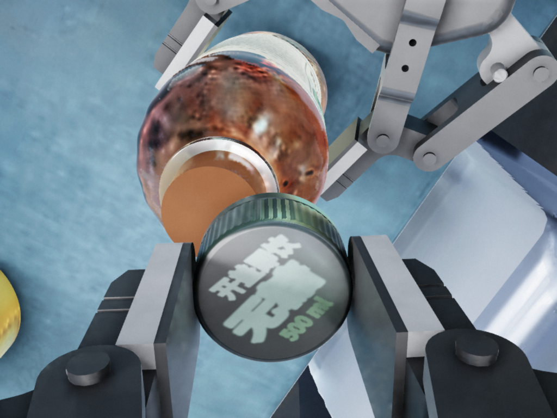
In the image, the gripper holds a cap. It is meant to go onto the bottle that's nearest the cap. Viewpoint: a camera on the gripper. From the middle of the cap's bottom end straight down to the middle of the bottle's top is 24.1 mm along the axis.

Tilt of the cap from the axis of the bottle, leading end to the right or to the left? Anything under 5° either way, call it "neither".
neither

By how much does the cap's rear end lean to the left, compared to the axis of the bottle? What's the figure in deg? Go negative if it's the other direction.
-3

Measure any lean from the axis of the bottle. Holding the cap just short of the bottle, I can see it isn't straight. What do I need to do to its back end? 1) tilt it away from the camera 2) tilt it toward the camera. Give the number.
1

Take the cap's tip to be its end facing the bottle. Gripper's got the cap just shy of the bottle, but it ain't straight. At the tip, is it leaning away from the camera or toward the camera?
Away
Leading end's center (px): [271, 260]
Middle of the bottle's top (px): [211, 214]
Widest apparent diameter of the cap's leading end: 146 px
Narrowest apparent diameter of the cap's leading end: 132 px
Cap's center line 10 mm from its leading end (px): [273, 282]
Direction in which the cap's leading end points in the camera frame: [-0.05, -0.34, 0.94]
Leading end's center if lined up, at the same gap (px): [197, 256]
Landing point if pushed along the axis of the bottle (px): [274, 218]
